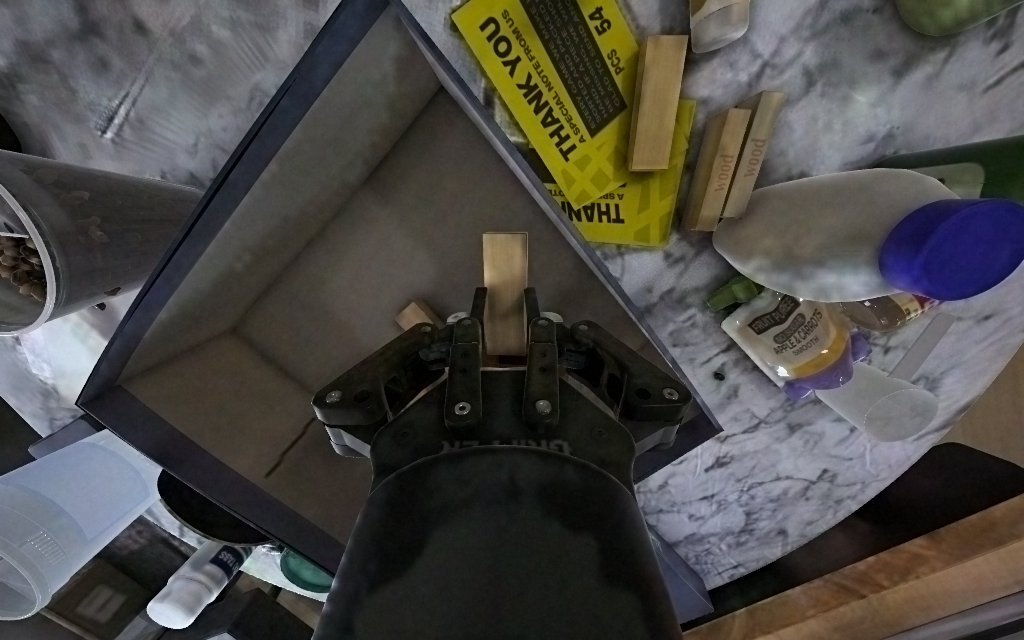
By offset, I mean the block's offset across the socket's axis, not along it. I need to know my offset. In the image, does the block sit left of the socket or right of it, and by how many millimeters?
Left of it, 6 mm
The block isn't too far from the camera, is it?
Yes, it is.
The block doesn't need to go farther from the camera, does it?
No, it doesn't.
